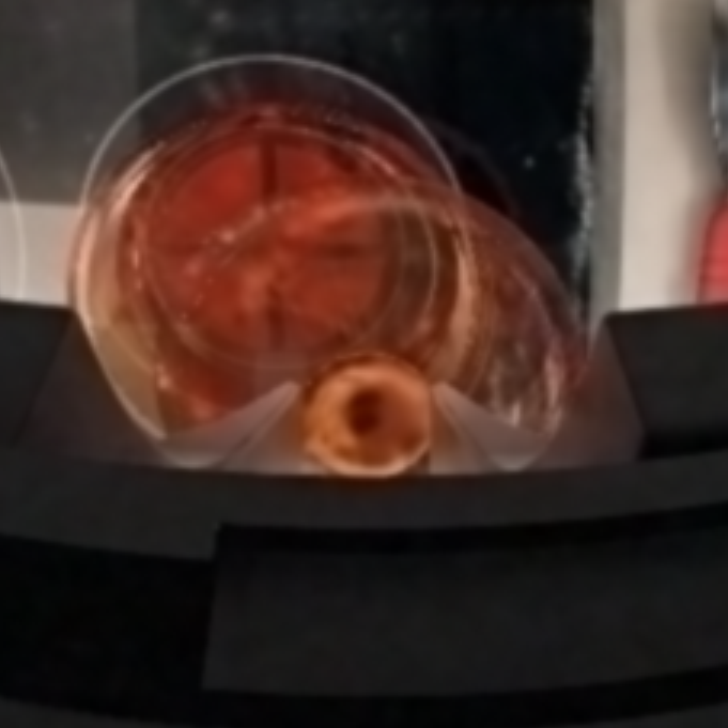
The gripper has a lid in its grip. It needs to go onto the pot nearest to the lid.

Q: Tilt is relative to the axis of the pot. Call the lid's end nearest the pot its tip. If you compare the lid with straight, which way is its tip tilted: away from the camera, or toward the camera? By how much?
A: Away from the camera, 11 degrees

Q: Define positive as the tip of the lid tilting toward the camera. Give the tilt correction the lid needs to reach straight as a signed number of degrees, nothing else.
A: 11

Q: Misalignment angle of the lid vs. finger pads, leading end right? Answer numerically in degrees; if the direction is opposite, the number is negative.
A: 0

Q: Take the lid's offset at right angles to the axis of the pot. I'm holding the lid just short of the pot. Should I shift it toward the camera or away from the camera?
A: I should shift it toward the camera.

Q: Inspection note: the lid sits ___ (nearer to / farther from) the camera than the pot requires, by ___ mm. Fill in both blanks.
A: Farther from, 7.5 mm
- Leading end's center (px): (368, 381)
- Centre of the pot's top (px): (276, 312)
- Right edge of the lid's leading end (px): (580, 396)
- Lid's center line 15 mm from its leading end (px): (366, 403)
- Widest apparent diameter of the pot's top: 411 px
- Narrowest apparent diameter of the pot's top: 366 px
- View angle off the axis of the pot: 24°
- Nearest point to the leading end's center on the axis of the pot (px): (271, 336)
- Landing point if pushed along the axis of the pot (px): (368, 355)
